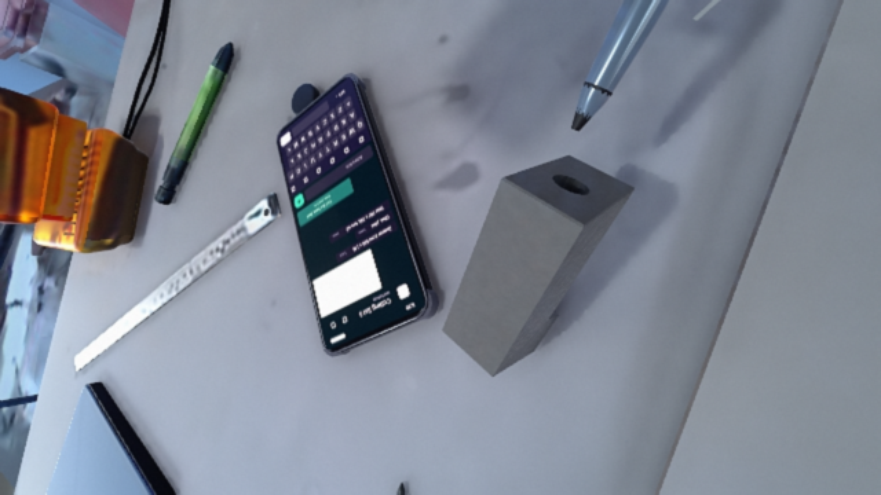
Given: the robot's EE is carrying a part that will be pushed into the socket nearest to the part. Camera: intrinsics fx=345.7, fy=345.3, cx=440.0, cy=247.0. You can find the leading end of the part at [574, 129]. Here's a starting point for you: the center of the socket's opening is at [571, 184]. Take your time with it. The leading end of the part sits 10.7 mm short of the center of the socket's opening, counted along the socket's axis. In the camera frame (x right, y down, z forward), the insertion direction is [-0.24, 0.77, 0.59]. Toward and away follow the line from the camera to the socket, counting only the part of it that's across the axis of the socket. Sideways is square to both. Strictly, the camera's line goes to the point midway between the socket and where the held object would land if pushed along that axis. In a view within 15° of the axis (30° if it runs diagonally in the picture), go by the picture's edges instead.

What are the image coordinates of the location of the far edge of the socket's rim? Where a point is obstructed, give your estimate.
[573, 178]
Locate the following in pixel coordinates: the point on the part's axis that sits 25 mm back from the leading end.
[636, 19]
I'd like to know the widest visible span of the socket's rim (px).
40 px
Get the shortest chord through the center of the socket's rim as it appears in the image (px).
14 px
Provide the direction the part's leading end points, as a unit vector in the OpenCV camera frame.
[-0.36, 0.82, 0.45]
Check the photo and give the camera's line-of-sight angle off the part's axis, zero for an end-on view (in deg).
89°
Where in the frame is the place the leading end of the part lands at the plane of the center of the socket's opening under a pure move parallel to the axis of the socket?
[556, 168]
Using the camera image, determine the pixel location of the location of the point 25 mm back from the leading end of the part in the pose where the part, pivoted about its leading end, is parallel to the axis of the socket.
[631, 13]
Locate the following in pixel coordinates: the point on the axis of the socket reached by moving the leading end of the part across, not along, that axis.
[592, 144]
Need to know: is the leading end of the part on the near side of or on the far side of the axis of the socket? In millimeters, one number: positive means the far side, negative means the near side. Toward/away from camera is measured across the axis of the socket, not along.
+7
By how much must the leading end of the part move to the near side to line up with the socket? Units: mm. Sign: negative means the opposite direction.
+7
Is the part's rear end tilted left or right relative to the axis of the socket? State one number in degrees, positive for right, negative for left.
+3
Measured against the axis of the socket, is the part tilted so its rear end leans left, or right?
Right
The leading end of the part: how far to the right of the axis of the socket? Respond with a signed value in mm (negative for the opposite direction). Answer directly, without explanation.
-5
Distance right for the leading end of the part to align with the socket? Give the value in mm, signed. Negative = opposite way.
+5
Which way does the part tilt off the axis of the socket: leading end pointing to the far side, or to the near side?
Near side
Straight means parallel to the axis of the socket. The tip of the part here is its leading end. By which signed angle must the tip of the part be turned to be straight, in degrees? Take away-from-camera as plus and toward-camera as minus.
+11°
